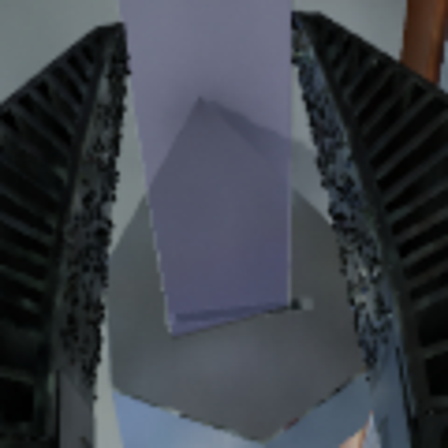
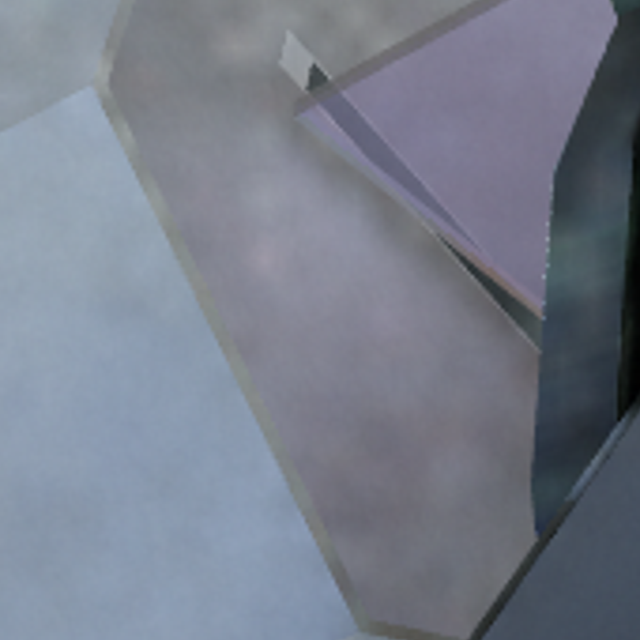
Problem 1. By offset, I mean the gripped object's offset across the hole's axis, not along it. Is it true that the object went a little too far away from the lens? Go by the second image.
No
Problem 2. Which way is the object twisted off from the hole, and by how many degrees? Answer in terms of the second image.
Counterclockwise, 9°
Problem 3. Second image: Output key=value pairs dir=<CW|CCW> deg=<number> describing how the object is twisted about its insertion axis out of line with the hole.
dir=CCW deg=9
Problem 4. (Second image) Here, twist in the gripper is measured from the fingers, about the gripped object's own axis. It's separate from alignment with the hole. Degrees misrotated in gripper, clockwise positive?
-14°
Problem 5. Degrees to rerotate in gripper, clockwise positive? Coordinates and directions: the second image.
+14°
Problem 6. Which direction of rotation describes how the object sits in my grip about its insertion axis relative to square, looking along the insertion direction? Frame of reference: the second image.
Counterclockwise
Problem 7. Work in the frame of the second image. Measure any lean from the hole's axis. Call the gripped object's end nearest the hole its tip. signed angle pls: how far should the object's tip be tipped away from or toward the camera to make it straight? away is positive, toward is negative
-3°
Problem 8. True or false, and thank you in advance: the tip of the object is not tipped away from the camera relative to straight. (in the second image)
False
